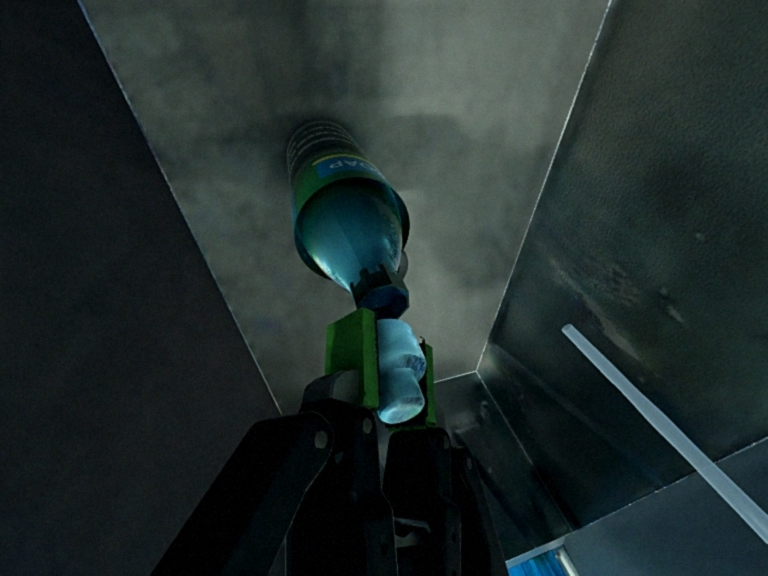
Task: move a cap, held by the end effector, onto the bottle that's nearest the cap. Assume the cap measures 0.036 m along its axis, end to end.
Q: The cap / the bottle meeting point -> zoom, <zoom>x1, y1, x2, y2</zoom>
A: <zoom>260, 220, 480, 440</zoom>
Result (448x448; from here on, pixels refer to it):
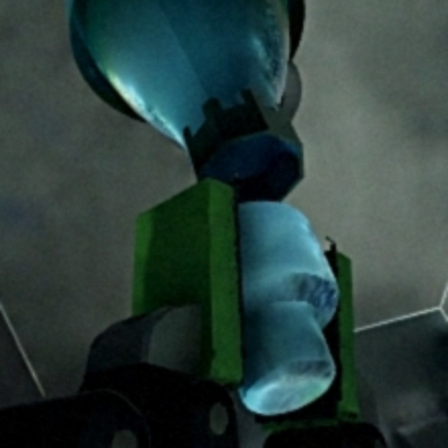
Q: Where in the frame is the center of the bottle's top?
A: (252, 175)
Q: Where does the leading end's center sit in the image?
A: (241, 250)
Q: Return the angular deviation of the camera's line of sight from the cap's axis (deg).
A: 52.6°
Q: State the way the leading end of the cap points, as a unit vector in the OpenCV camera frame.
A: [-0.29, -0.62, 0.73]
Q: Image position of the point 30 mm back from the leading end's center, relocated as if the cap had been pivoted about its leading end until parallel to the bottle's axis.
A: (280, 364)
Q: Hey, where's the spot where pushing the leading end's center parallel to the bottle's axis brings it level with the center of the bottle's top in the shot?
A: (225, 204)
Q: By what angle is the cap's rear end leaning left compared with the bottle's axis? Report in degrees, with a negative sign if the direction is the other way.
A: -0.6
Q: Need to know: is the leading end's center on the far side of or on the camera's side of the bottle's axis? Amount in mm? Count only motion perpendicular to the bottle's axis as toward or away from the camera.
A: Far side, 6.5 mm
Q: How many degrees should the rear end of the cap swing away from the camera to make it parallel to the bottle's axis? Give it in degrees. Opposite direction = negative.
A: +0.1
